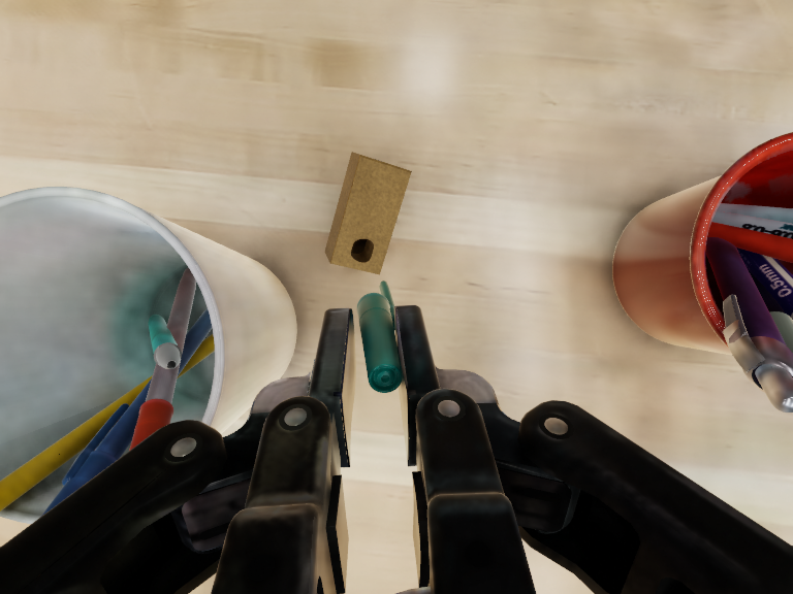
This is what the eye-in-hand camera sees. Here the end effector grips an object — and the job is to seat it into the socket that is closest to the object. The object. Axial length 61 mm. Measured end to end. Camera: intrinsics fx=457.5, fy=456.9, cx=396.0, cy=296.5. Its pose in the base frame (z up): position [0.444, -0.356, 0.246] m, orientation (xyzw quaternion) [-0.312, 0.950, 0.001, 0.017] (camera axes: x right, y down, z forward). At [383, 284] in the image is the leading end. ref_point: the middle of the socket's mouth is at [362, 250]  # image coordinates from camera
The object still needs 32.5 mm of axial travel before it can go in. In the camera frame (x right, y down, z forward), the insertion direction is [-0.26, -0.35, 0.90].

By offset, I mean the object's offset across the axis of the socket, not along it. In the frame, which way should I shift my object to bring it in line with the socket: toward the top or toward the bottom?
top

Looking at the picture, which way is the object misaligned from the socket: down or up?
Down

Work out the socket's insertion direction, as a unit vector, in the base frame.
[0.44, -0.11, -0.89]

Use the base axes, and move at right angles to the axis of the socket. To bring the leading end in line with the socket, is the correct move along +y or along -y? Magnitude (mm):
-y, 2 mm

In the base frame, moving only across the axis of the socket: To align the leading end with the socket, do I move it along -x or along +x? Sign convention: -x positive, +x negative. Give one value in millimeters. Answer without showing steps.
-3

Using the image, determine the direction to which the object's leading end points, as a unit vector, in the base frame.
[0.34, -0.24, -0.91]

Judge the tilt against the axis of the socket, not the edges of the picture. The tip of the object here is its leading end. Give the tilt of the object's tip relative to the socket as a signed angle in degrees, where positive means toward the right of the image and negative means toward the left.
+9.1°

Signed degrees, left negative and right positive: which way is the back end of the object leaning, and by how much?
-9.1°

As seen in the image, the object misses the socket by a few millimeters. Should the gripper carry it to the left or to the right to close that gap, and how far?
To the left, 1 mm

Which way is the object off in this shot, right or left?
It's off to the right.

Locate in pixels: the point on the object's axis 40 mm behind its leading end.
[394, 338]

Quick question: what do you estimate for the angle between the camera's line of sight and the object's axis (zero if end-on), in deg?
21.5°

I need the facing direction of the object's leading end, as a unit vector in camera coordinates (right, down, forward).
[-0.10, -0.38, 0.92]

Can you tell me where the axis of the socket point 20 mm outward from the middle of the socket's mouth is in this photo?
[372, 264]

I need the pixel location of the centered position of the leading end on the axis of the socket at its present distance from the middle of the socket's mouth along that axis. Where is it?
[380, 274]

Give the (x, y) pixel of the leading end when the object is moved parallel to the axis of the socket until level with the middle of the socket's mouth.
[364, 258]
